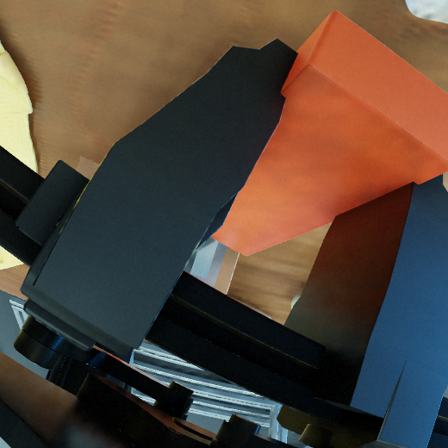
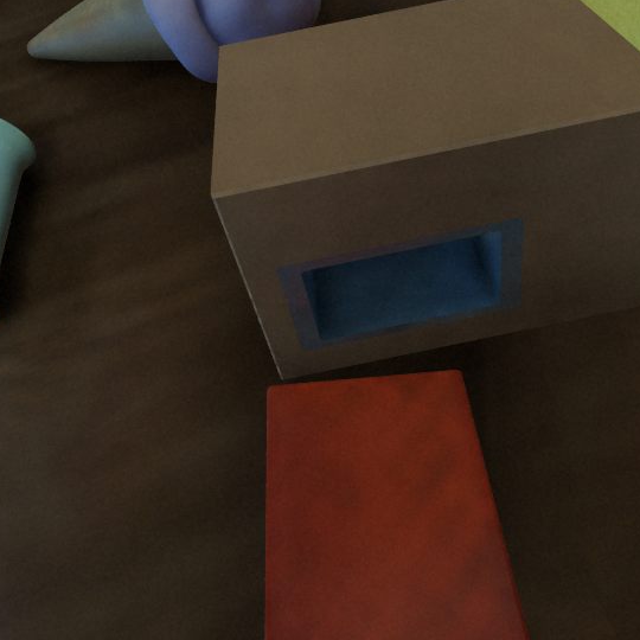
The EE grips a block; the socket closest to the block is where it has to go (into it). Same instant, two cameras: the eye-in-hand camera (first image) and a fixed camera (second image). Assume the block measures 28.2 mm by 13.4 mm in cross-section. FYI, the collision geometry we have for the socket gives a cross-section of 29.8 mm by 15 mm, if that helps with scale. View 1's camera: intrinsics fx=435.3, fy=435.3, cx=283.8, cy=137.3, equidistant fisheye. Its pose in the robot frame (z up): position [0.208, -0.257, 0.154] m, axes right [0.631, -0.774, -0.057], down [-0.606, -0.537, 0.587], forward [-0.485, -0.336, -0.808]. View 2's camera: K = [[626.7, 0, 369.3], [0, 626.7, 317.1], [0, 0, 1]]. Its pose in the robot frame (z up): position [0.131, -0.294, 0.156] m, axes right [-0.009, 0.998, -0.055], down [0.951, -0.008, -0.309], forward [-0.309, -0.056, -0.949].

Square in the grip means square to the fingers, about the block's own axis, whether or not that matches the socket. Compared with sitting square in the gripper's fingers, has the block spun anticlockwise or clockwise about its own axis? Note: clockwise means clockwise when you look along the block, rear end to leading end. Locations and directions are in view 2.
Anticlockwise
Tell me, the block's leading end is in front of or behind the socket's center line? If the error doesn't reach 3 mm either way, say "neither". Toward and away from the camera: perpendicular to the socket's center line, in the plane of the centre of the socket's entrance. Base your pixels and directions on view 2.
Behind
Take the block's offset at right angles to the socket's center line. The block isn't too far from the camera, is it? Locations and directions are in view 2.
Yes, it is.
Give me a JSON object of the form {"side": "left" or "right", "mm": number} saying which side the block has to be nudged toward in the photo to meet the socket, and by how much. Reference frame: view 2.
{"side": "right", "mm": 9.9}
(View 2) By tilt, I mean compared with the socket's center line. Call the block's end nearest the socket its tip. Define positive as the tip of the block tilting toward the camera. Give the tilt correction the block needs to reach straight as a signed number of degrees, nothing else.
-3
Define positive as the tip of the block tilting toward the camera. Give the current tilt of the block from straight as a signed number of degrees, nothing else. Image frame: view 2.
3
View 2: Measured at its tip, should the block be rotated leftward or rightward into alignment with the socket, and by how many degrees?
Leftward, 3°
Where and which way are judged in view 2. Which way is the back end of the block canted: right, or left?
It's canted left.
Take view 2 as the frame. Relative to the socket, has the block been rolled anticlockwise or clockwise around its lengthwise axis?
Clockwise
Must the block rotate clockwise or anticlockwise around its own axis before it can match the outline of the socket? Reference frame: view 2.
Anticlockwise
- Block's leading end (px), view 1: (216, 218)
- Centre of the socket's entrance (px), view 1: (171, 242)
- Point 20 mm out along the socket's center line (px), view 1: (181, 233)
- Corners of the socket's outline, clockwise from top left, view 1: (138, 205), (219, 238), (206, 279), (122, 246)
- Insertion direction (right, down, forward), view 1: [-0.39, 0.36, 0.85]
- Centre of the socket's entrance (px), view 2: (406, 288)
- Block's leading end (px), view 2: (365, 402)
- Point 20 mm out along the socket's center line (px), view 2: (434, 389)
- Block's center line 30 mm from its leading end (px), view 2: (390, 608)
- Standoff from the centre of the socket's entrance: 11.8 mm
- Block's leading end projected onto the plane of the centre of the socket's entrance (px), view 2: (355, 346)
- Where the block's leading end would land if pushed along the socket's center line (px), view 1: (208, 224)
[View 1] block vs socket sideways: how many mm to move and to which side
12.2 mm, left
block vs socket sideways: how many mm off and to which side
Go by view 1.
12.2 mm, right
